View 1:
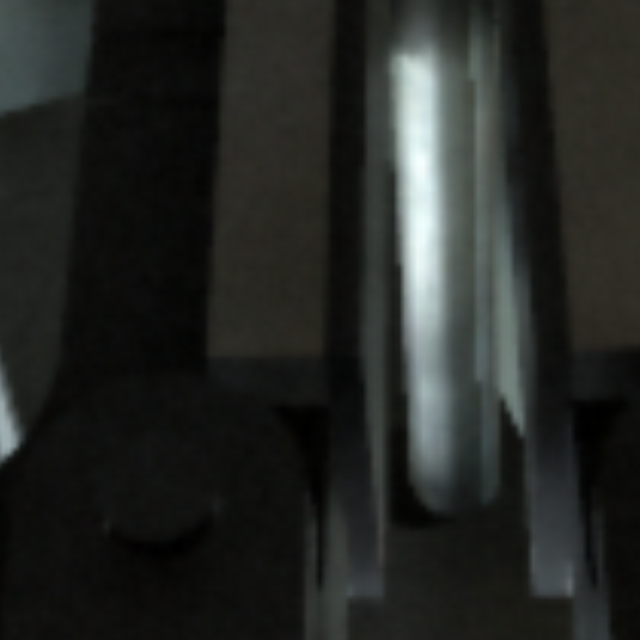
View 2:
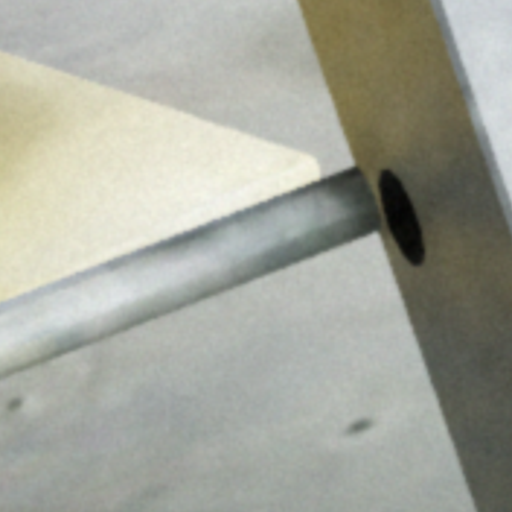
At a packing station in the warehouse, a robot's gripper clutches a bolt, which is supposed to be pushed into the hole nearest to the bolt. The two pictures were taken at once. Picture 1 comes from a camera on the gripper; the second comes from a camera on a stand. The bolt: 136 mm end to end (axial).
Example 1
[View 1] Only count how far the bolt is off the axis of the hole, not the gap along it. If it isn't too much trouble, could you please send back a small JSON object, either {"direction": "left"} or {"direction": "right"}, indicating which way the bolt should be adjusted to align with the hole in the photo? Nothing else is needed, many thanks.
{"direction": "left"}
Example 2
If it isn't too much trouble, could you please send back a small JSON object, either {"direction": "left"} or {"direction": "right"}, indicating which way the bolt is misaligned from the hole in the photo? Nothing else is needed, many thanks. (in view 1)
{"direction": "right"}
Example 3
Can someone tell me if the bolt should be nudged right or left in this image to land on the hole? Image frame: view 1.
It should be nudged left.
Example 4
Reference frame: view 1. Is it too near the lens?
Yes
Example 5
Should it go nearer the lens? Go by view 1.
No
